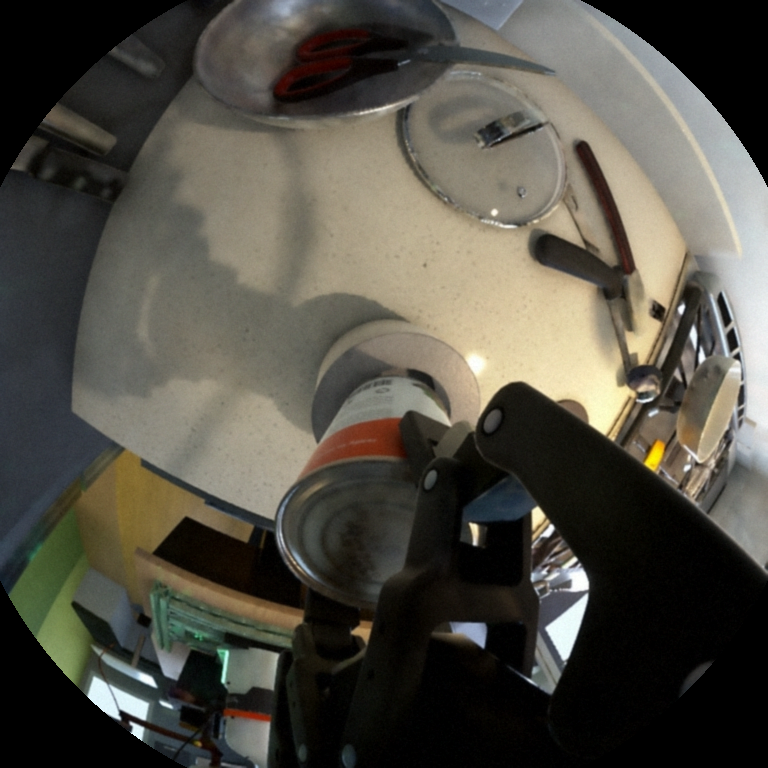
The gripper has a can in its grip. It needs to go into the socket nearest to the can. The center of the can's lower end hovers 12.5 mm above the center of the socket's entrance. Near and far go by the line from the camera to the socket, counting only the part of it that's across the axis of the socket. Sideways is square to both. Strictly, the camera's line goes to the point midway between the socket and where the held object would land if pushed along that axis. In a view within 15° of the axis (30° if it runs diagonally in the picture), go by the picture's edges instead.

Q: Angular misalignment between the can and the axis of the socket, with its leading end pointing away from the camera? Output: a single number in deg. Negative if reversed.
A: 10
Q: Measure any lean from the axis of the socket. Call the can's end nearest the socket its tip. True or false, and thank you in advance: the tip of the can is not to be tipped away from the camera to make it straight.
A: True
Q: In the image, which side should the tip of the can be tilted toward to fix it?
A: Left
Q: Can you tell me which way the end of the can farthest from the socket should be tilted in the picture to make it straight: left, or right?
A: Right
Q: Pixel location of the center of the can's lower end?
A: (393, 429)
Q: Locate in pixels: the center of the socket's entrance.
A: (400, 419)
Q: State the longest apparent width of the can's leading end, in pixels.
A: 111
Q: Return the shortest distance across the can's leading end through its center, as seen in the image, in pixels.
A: 102
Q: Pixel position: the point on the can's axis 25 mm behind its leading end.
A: (391, 445)
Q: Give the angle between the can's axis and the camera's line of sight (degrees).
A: 23
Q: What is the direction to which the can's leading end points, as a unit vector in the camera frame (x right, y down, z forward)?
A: [0.06, -0.24, 0.97]
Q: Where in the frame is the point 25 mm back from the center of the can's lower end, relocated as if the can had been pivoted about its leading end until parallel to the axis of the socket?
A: (400, 449)
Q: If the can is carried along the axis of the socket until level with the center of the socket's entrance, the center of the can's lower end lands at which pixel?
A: (390, 421)
